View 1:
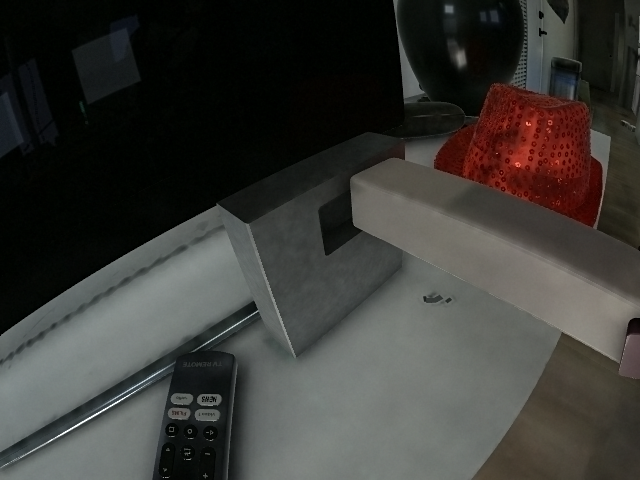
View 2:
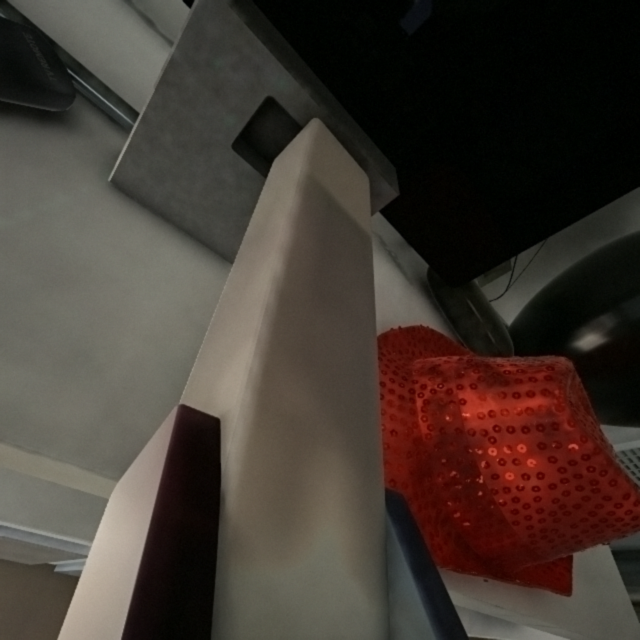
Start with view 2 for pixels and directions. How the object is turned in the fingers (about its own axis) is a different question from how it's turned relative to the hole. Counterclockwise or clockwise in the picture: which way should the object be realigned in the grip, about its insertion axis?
counterclockwise

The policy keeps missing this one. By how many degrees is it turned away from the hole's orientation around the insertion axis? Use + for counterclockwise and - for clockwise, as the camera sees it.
-2°

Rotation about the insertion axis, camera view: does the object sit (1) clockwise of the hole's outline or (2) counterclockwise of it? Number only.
1

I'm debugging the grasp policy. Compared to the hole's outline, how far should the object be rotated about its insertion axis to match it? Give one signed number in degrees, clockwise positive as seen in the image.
-2°

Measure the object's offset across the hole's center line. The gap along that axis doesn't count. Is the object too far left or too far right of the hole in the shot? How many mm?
Right, 17.6 mm
